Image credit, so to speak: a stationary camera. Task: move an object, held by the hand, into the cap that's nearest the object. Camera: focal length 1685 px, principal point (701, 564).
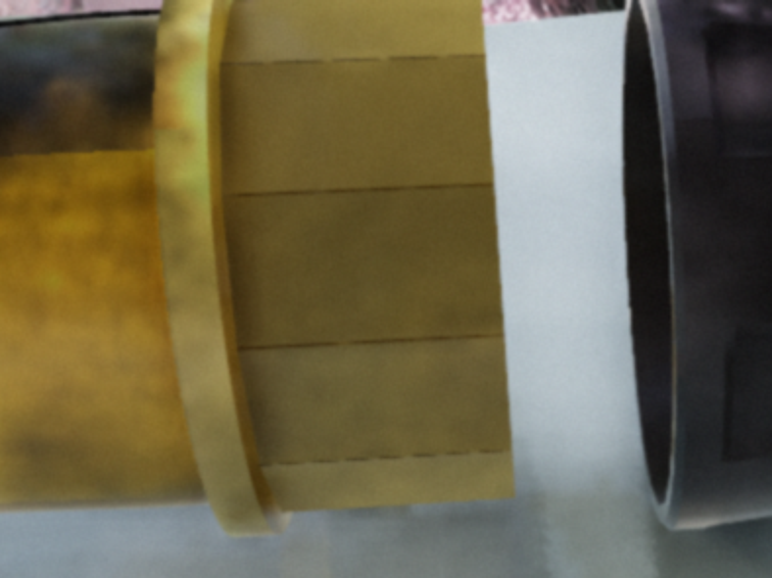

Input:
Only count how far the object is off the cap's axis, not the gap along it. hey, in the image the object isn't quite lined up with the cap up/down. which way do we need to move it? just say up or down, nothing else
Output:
down
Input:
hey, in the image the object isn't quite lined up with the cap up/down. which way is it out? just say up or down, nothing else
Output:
up
